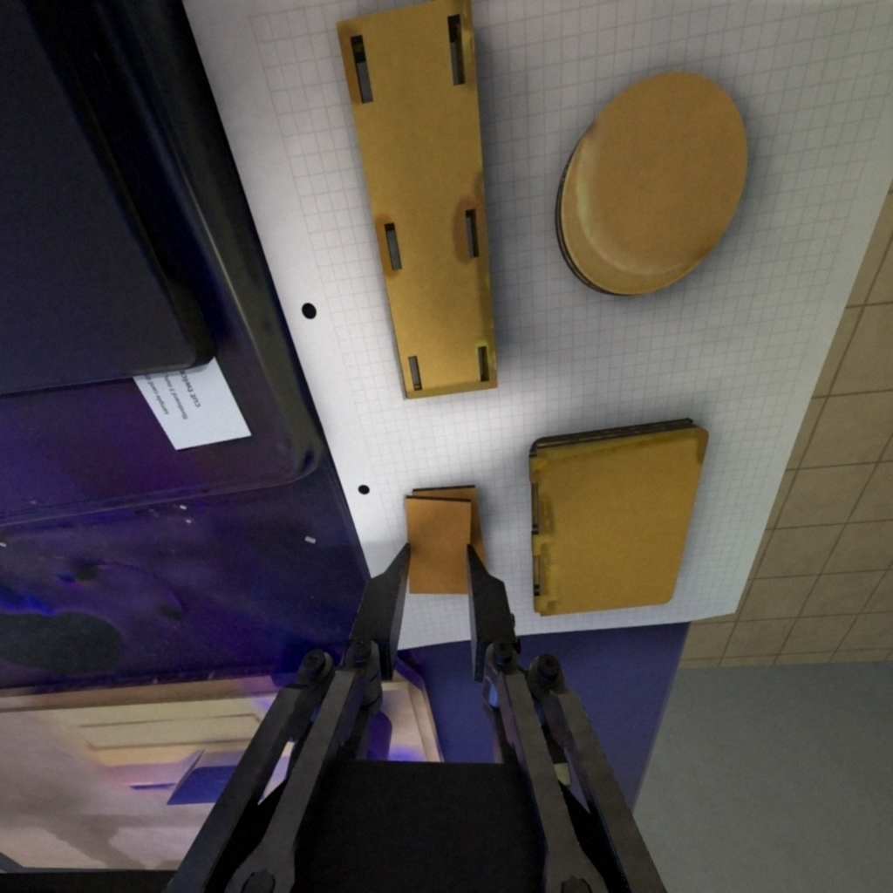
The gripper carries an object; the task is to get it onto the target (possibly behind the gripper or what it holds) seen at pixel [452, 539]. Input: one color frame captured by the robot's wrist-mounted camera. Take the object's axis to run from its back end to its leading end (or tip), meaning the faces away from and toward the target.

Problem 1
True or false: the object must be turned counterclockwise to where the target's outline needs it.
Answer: True
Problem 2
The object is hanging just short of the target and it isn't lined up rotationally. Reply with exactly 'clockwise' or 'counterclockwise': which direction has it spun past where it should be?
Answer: clockwise
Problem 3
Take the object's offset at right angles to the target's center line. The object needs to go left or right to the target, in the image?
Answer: Right
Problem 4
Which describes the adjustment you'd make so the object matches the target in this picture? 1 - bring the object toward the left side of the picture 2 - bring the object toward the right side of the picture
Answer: 2
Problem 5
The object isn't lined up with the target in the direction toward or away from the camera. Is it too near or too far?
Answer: Too far
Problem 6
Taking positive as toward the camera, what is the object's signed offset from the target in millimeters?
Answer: -4 mm
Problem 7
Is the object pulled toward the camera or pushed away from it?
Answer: pushed
